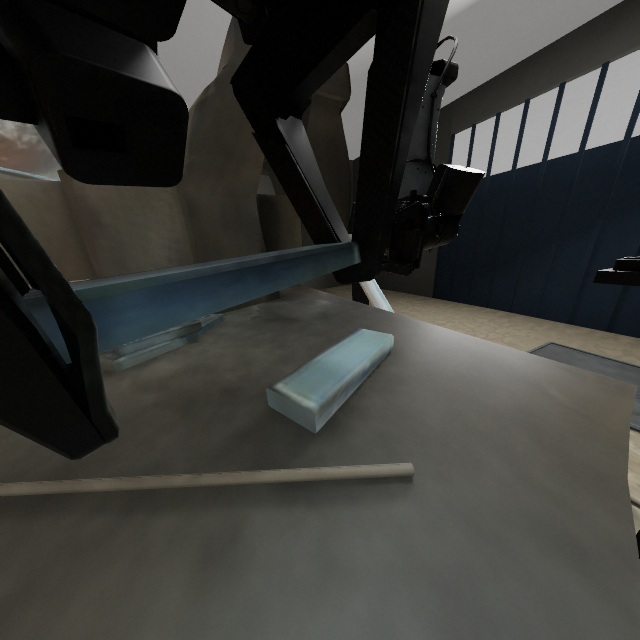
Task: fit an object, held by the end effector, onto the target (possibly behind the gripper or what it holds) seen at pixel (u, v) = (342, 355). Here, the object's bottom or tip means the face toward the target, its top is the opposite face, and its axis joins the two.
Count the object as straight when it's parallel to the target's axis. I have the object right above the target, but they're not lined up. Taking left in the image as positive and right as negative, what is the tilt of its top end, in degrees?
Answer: 3.3°

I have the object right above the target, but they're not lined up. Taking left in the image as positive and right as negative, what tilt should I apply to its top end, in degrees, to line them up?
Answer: -3.3°

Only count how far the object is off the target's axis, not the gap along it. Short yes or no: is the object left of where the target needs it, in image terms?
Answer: Yes

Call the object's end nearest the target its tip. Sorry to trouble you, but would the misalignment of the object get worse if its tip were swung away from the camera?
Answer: Yes

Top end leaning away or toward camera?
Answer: toward

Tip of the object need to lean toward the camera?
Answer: Yes

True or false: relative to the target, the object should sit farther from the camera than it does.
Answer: True
